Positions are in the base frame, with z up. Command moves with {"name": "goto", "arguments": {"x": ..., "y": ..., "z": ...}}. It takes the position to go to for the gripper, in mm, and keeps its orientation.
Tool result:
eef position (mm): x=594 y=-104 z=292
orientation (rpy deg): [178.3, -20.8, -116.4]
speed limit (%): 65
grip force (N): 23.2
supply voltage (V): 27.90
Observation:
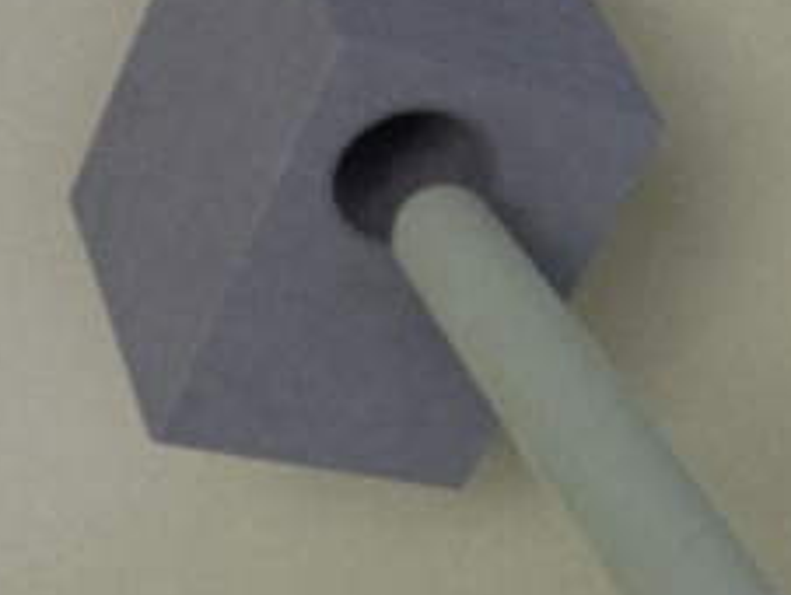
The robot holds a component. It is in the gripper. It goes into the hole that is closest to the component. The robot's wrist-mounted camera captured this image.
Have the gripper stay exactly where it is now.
{"name": "goto", "arguments": {"x": 594, "y": -104, "z": 292}}
